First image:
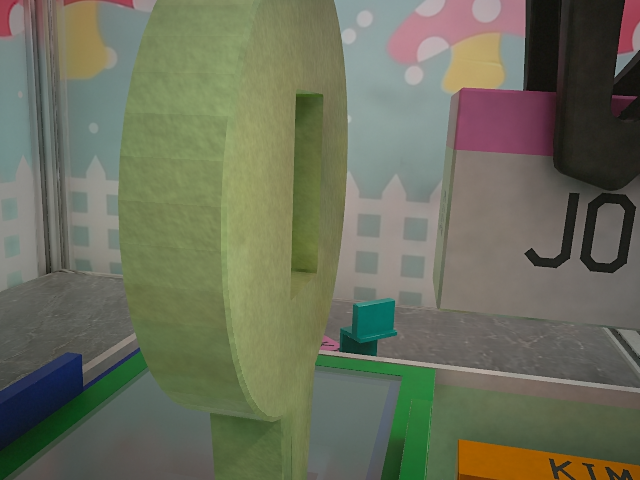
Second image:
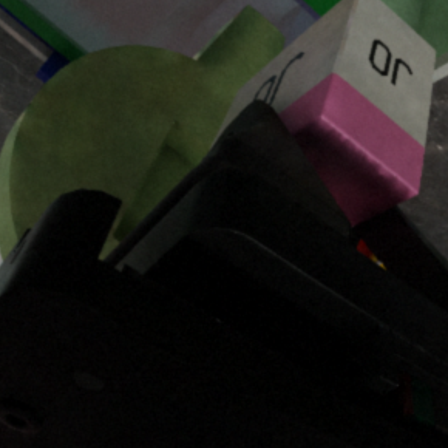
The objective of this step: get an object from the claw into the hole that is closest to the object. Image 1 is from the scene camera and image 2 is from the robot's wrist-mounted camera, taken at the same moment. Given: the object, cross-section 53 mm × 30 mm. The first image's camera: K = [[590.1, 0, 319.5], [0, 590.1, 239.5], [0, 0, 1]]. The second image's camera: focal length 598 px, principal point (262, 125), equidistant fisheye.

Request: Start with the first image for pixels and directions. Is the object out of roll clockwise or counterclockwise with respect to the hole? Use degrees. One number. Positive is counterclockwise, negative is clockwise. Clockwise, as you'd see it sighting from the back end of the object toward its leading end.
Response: 0
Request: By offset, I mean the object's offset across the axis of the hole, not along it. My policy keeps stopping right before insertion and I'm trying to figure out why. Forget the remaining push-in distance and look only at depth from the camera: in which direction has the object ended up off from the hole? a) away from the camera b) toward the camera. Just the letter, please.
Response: b
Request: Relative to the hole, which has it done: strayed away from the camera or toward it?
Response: toward
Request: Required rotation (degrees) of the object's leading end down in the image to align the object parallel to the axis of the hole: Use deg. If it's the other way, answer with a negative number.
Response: 1
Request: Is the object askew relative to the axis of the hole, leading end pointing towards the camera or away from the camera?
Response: towards
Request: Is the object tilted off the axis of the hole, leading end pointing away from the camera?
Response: no
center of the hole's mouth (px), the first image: (307, 192)
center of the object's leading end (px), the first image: (444, 195)
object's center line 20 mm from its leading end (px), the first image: (523, 202)
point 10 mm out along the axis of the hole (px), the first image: (343, 194)
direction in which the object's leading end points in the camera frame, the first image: [-0.99, -0.09, 0.13]
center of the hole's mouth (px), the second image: (180, 199)
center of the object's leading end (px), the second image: (249, 174)
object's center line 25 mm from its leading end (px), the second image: (300, 139)
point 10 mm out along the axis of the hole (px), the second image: (195, 191)
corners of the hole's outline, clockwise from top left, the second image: (175, 119), (237, 168), (186, 287), (111, 236)
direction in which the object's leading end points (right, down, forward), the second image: [-0.58, 0.44, 0.69]
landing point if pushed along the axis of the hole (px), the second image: (185, 208)
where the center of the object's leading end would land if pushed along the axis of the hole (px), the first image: (305, 187)
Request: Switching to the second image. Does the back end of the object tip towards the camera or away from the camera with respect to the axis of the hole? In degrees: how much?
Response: 1° towards
